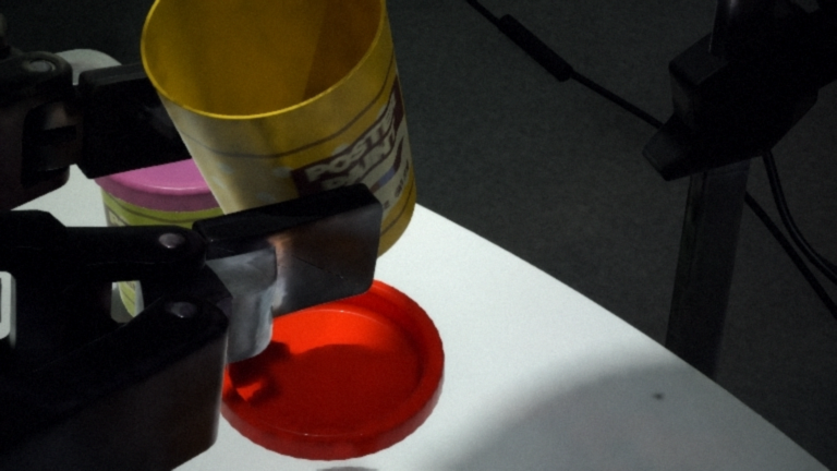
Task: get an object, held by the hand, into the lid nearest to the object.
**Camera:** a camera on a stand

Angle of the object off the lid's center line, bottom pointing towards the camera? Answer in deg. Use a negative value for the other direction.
-9
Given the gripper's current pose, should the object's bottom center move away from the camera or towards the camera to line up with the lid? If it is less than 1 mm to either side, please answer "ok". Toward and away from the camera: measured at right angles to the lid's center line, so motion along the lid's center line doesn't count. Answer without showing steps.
ok
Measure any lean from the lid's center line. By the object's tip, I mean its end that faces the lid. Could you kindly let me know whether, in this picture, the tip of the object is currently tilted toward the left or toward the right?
The tip is tilted toward the right.
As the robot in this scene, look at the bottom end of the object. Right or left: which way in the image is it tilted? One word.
right
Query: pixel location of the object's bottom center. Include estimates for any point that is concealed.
x=327, y=210
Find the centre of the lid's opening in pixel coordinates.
x=326, y=352
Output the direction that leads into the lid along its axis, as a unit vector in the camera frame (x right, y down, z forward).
[-0.03, 0.73, 0.68]
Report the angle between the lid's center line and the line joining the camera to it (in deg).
44 deg
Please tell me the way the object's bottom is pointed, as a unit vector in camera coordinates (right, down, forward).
[0.18, 0.61, 0.77]
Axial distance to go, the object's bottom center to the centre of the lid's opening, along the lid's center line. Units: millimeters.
40.7 mm
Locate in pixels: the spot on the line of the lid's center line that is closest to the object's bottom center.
x=326, y=212
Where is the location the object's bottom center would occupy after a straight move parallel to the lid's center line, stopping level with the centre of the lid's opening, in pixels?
x=327, y=349
